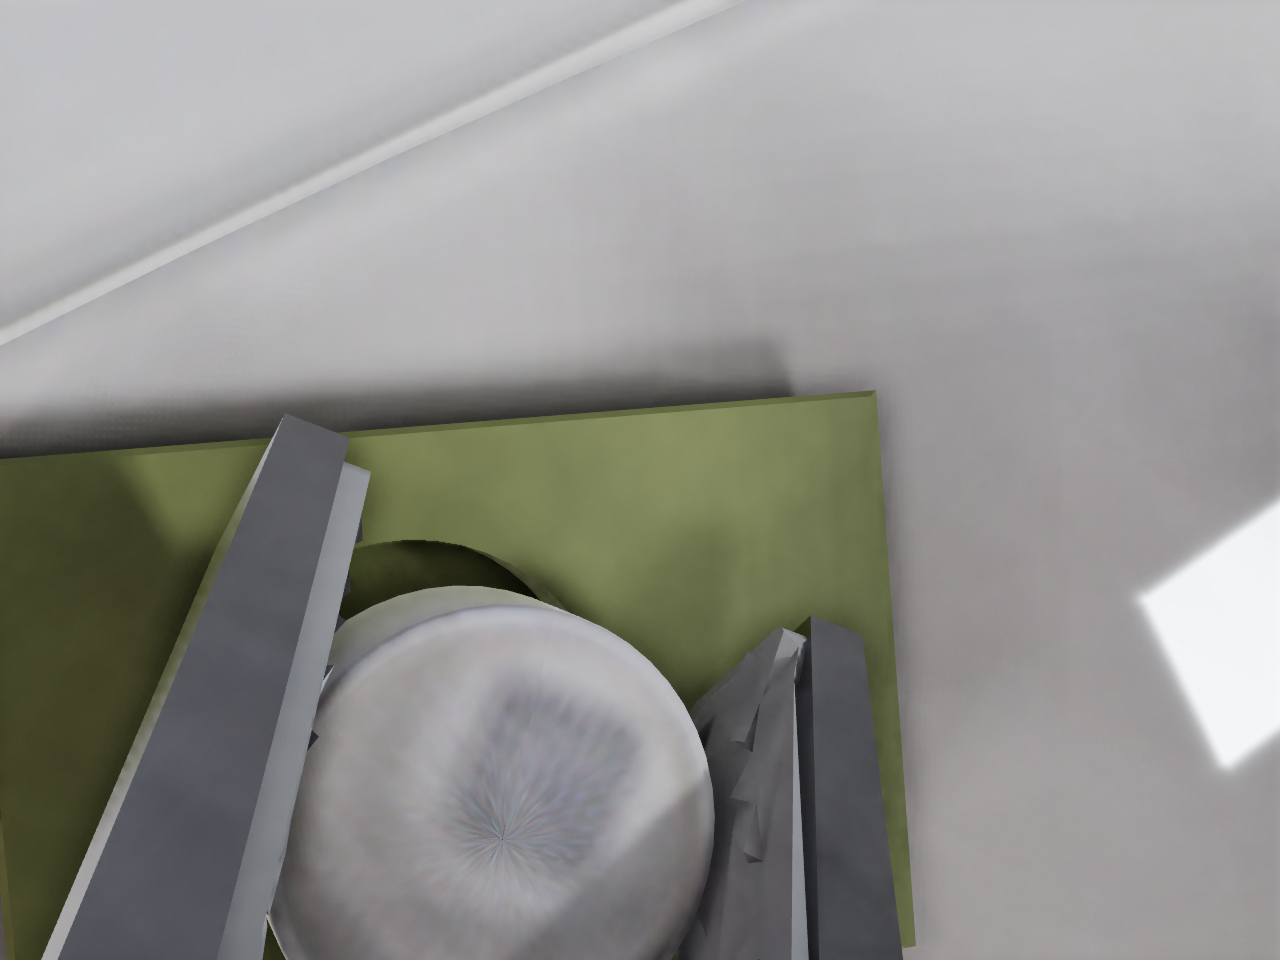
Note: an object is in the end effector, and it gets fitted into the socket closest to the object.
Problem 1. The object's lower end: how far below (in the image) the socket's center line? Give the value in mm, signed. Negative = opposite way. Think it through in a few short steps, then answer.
Leading end at [455, 794], socket at [411, 749]
Gap along the axis ≈ 9.9 mm
Pushed straight in, it lands at [430, 767]
Its miss has a component of 19.2 px down in the image
Scale that way ≈ 12.68 px/mm
Offset = 19.2 / 12.68 = 1.5 mm
Final answer: 1.5
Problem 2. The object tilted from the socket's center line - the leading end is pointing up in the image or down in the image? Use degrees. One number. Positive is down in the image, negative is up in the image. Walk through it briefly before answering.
Leading end at [455, 794]
10 mm back along its center line: [487, 825]
If it were straight, that would be at [484, 826]
The difference has a component of 1.1 px up in the image
At about 14.97 px/mm, that's 1.1 / 14.97 = 0.1 mm
Its back end leans asin(0.1 / 10) = 1° that way, so its leading end points down in the image
Final answer: 1
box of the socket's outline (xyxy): [192, 539, 612, 958]
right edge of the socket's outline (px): [612, 737]
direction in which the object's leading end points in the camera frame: [-0.33, -0.01, 0.94]
